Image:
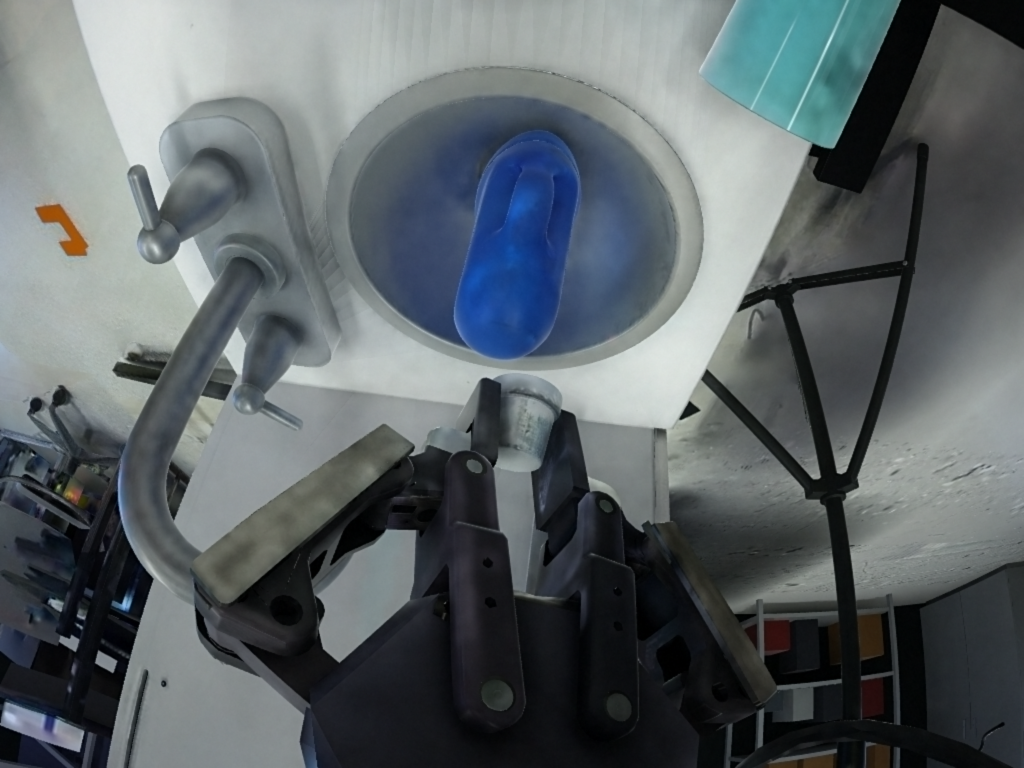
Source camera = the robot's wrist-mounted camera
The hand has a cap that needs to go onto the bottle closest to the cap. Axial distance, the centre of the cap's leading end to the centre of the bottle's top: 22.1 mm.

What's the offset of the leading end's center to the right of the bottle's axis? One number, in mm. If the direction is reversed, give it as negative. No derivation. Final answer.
11.1
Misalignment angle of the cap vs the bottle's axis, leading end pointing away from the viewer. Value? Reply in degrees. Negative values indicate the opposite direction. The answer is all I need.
-4
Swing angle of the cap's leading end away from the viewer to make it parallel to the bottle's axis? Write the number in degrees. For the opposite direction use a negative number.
4
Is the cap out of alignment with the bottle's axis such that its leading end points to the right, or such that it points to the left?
Right
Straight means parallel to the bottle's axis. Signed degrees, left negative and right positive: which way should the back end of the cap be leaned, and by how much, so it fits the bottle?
+3°
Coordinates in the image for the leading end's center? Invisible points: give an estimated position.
[525, 394]
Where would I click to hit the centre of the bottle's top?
[501, 340]
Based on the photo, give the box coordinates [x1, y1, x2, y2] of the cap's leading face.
[488, 372, 562, 413]
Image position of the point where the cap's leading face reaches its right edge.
[562, 402]
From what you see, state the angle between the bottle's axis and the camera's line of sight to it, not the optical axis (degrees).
49°
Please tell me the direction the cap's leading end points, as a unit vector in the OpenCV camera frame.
[0.19, -0.83, 0.53]
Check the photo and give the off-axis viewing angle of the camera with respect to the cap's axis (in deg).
59°
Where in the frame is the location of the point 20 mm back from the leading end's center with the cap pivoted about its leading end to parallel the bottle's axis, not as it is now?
[518, 446]
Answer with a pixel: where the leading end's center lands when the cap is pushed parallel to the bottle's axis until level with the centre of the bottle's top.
[531, 344]
